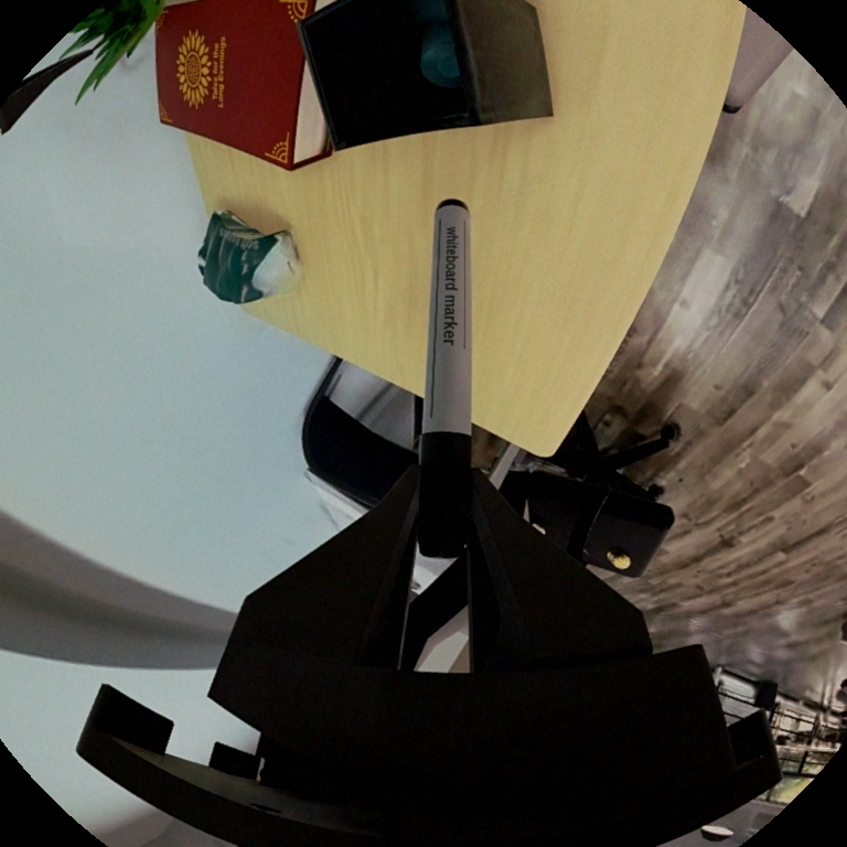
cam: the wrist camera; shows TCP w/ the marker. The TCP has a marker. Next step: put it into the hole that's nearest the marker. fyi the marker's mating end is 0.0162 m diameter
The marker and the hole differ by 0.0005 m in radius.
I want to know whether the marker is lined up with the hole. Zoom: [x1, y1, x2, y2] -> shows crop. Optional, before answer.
[250, 0, 620, 370]
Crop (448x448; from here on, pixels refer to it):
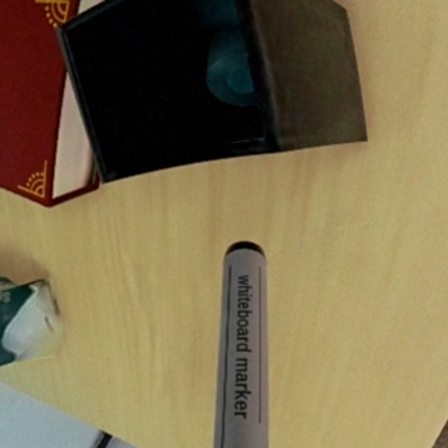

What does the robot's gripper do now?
Tilt the marker's tail end 14 degrees away from the viewer, pivoting on its leading end. Move the marker 4 mm away from the viewer. Then slide it straight in.

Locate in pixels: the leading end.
(245,253)

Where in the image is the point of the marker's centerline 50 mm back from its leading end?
(243,360)

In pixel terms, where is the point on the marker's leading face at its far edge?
(245,266)

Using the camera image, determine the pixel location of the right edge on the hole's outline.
(261,81)

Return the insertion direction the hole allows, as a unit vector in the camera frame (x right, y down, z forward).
[0.03, -1.00, -0.01]

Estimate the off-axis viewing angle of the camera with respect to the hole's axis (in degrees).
34 degrees

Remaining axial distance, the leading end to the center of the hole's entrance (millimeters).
122 mm

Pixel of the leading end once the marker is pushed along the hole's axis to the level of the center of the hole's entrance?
(244,76)

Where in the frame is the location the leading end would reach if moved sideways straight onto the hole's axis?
(245,258)

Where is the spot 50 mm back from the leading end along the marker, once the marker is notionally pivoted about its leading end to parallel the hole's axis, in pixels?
(243,376)
